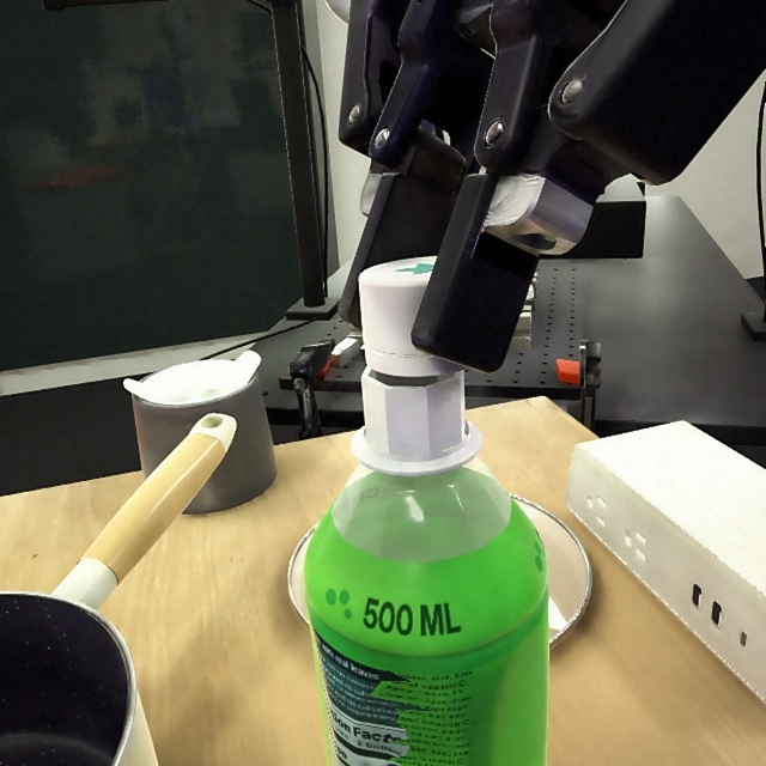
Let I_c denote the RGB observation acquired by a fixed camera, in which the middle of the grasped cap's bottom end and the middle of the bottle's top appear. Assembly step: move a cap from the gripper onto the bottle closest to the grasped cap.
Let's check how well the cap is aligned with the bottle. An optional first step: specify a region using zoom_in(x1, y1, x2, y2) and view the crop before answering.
zoom_in(310, 200, 580, 470)
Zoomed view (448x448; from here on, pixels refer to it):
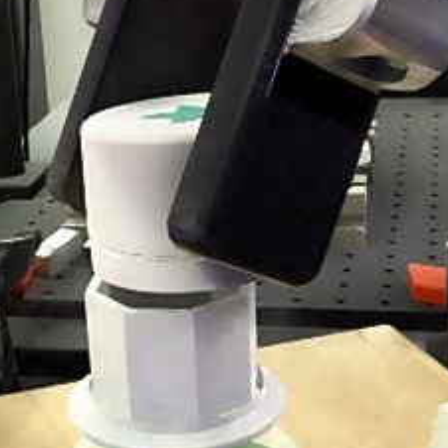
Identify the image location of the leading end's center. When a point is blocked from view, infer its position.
(198, 257)
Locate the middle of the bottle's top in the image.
(170, 280)
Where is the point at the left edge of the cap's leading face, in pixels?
(93, 266)
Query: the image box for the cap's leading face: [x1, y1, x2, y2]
[93, 226, 303, 293]
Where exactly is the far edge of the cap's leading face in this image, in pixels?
(195, 227)
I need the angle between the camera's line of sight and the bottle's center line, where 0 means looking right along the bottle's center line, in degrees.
68
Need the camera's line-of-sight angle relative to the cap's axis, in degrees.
72
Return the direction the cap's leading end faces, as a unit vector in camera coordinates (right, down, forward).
[0.10, 0.94, 0.34]
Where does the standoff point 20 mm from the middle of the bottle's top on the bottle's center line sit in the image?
(163, 145)
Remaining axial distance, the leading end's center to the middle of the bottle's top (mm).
3.4 mm
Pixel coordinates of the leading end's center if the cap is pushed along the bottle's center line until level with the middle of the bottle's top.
(199, 280)
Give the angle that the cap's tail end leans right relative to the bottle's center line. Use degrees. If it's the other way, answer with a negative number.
-2
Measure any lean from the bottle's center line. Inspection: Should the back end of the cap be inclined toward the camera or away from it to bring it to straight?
The back end should be inclined 3° toward the camera.
